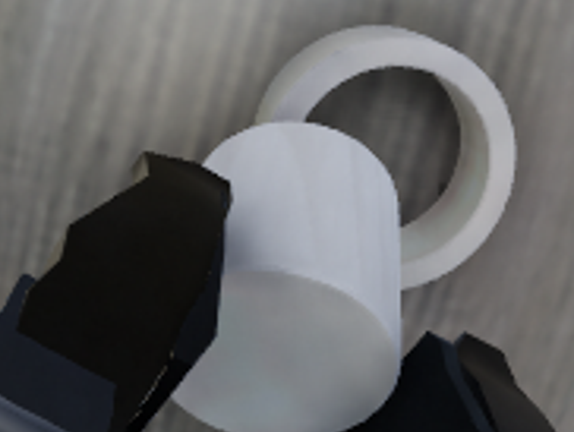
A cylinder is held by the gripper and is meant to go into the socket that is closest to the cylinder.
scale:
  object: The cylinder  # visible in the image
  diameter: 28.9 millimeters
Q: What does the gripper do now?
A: Swing the cylinder's tail end 12.0° right and 17.3° toward the top of the picture, pivoting on its leading end. Move the cylinder 16.3 mm right and 2.8 mm toward the top of the picture. Then push it straight in.
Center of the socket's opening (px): (393, 170)
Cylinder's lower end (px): (294, 210)
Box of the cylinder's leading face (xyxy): [192, 121, 397, 287]
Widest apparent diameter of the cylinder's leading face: 206 px
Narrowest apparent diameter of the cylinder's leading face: 166 px
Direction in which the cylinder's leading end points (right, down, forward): [0.16, -0.43, 0.89]
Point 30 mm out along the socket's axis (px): (454, 238)
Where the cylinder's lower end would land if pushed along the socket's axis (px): (286, 191)
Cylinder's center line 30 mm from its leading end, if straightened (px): (333, 298)
